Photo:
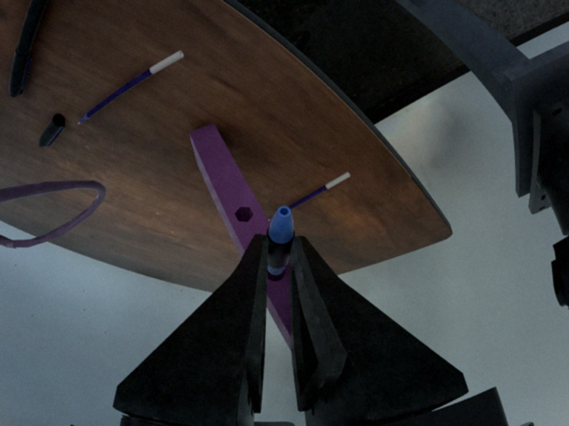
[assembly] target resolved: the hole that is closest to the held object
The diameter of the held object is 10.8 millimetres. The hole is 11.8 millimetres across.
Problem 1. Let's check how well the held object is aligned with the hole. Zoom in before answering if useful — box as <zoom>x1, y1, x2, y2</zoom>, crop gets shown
<zoom>230, 230, 330, 330</zoom>
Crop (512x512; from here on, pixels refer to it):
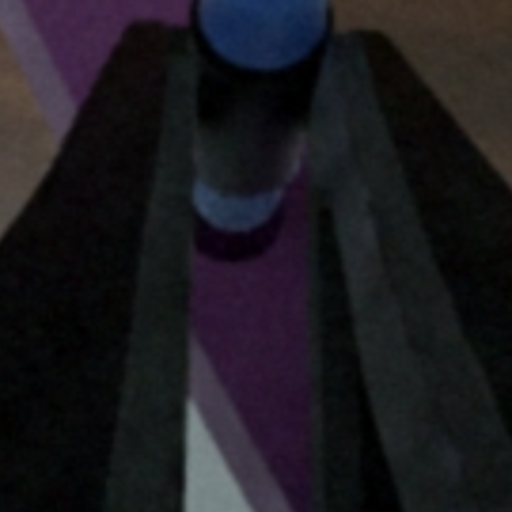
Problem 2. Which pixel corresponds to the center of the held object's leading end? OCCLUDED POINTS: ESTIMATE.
(235, 189)
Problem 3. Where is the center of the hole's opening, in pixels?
(230, 209)
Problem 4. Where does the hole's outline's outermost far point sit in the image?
(237, 158)
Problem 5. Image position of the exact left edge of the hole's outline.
(175, 202)
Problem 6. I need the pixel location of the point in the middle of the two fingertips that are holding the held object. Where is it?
(252, 79)
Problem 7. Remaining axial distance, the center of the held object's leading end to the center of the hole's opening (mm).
12.9 mm
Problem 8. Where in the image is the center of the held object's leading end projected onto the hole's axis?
(235, 170)
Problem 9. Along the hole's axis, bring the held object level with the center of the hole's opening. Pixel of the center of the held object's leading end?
(230, 227)
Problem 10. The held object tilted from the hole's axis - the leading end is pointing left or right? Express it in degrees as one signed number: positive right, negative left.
-0.4
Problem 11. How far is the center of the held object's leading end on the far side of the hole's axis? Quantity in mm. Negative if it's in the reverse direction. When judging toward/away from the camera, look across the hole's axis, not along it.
-2.0
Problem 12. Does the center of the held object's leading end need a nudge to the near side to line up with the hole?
No
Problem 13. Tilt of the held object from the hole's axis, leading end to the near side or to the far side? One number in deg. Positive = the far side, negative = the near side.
-0.6
